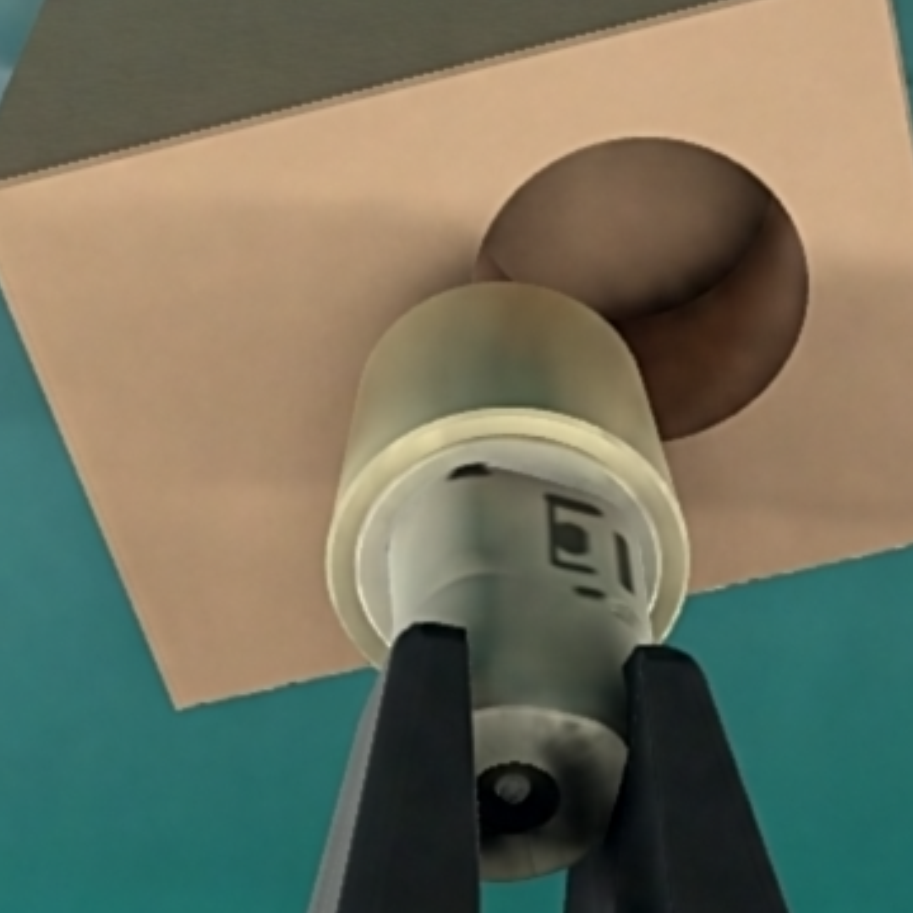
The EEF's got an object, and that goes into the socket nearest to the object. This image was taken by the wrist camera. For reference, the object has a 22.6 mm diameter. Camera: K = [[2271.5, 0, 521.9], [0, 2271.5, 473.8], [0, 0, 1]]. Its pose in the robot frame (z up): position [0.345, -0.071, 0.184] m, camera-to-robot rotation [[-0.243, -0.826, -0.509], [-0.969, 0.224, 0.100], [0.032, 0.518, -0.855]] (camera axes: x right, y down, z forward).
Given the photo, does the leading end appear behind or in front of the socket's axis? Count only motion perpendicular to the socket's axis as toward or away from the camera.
Behind
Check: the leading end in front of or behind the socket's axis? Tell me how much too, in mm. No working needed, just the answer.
Behind, 4.1 mm
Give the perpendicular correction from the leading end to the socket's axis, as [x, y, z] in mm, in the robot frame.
[2.6, -10.9, 0.0]
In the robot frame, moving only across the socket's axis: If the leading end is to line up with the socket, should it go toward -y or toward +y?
-y
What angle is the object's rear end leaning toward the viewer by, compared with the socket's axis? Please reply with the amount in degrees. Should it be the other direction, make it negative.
-1
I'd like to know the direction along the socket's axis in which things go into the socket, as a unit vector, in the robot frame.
[0.00, 0.00, -1.00]
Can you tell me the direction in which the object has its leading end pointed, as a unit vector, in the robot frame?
[0.01, 0.00, -1.00]
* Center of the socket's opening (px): [640, 296]
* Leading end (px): [501, 410]
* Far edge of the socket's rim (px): [653, 443]
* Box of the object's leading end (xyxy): [356, 279, 644, 532]
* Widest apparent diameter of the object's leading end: 289 px
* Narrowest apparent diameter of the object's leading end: 254 px
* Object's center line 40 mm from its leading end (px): [518, 786]
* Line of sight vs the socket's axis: 27 deg
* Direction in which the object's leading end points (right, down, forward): [-0.03, -0.53, 0.85]
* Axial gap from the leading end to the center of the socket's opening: 6.6 mm
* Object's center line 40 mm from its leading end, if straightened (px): [518, 781]
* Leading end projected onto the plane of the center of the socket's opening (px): [498, 364]
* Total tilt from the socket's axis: 1 deg
